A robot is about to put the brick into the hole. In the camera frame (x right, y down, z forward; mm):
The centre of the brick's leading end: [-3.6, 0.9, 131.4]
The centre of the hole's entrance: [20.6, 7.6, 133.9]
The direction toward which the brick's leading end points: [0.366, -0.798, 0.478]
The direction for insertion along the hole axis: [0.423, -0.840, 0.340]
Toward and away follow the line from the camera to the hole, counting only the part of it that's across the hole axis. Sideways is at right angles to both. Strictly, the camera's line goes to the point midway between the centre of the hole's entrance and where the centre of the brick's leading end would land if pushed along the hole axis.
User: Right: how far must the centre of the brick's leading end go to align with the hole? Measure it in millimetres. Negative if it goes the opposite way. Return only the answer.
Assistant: +24.5
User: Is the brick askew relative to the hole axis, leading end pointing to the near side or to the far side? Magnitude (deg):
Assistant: 9° to the far side
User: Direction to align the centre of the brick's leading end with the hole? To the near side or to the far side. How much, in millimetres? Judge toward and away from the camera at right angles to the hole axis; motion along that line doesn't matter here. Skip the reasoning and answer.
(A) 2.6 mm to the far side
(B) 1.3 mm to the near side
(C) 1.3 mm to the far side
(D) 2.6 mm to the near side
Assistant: A
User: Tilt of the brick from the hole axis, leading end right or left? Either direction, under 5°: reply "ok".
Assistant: ok
